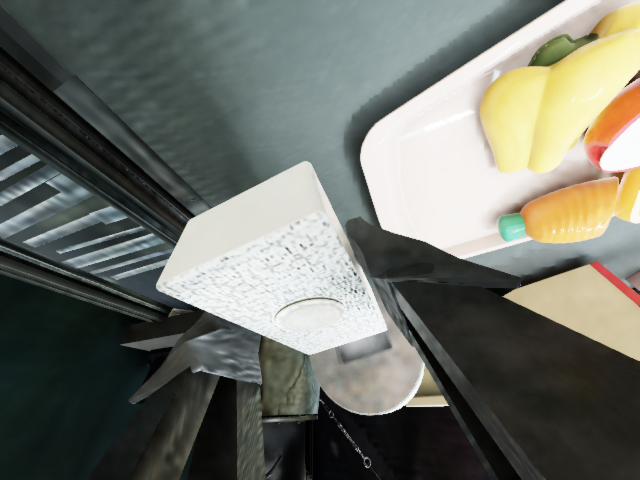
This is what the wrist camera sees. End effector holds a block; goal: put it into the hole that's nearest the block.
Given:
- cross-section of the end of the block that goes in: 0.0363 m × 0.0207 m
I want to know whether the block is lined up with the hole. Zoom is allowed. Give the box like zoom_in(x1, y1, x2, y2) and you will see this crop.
zoom_in(150, 170, 460, 480)
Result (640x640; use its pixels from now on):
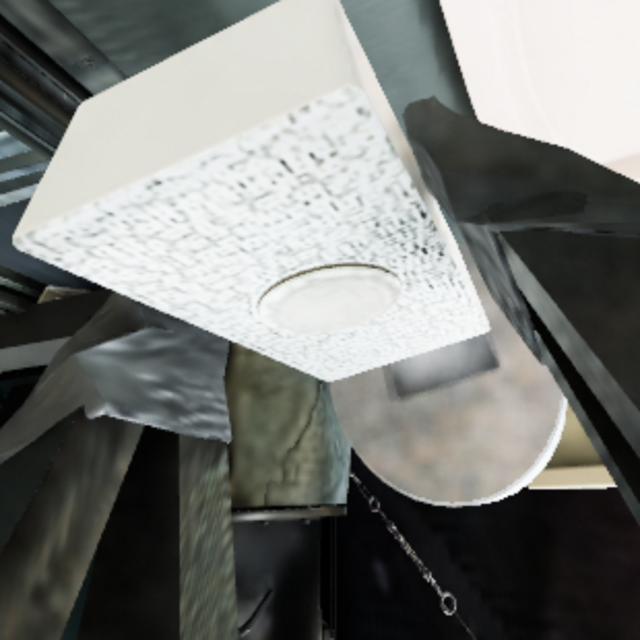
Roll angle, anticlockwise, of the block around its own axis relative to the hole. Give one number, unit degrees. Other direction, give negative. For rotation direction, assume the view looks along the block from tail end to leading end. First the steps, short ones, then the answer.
Across its leading end, its midline runs from (322, 333) to (472, 282)
Matched to the hole, that would run from (322, 335) to (471, 281)
So it's rolled about 1° clockwise
So: -1
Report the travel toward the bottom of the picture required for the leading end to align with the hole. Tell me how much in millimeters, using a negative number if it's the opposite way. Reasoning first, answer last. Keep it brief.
Leading end at (394, 309), hole at (432, 347)
Gap along the axis ≈ 65.4 mm
Pushed straight in, it lands at (456, 370)
Its miss has a component of 25.6 px toward the bottom of the picture
Scale that way ≈ 3.22 px/mm
Offset = 25.6 / 3.22 = 8.0 mm
So: -8.0
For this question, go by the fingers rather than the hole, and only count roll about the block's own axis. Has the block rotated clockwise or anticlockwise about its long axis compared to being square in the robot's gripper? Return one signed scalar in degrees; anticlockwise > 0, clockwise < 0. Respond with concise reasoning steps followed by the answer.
Across its leading end, its midline runs from (322, 333) to (472, 282)
Square in the fingers, that would run from (322, 337) to (471, 279)
So it's rolled about 2° clockwise
So: -2
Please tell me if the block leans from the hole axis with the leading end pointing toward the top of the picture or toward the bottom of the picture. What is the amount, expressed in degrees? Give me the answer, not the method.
0°
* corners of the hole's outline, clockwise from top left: (374, 331), (471, 296), (501, 367), (389, 403)
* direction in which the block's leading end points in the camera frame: [0.39, 0.61, 0.69]
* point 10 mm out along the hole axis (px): (424, 340)
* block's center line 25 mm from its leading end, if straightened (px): (350, 264)
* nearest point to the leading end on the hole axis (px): (363, 279)
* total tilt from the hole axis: 1°
